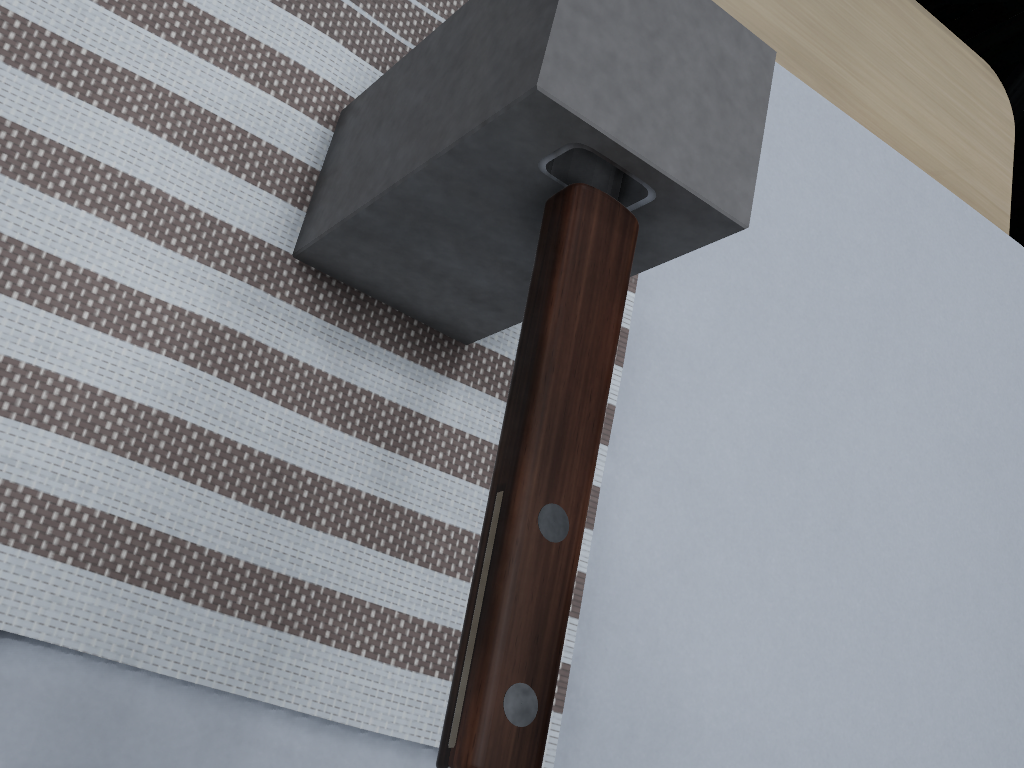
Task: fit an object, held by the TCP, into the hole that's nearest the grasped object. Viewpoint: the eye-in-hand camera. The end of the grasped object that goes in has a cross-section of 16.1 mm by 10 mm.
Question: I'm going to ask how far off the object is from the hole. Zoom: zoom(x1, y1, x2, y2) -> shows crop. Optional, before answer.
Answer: zoom(290, 100, 710, 520)
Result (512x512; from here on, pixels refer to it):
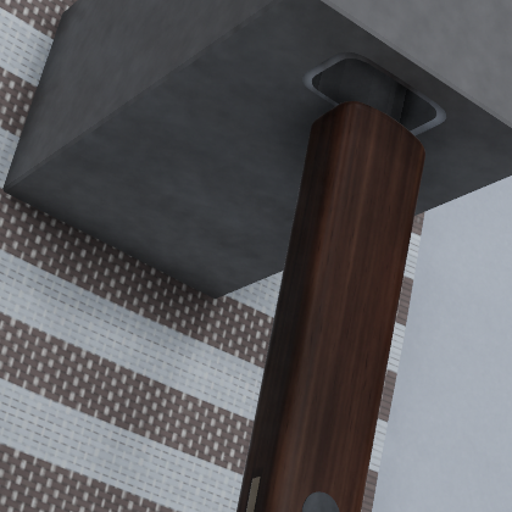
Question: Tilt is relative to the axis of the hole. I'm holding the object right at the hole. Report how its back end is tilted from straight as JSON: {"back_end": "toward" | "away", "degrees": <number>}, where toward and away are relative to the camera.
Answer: {"back_end": "toward", "degrees": 4}
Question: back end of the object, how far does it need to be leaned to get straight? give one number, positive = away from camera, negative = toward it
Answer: +4°
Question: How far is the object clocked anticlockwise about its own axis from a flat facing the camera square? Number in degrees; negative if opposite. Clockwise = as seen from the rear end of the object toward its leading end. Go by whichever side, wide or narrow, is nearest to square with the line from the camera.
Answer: -34
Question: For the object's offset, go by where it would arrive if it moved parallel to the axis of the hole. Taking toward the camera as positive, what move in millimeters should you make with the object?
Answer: 3 mm
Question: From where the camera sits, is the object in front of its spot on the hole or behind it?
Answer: behind
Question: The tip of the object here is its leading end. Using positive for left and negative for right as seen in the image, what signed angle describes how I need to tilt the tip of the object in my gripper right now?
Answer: -2°
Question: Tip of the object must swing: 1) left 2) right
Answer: 2
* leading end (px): (371, 126)
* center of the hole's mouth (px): (374, 97)
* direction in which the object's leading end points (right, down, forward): [0.19, -0.88, 0.45]
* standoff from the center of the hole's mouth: 3 mm
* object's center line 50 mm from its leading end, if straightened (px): (299, 447)
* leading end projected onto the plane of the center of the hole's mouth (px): (375, 107)
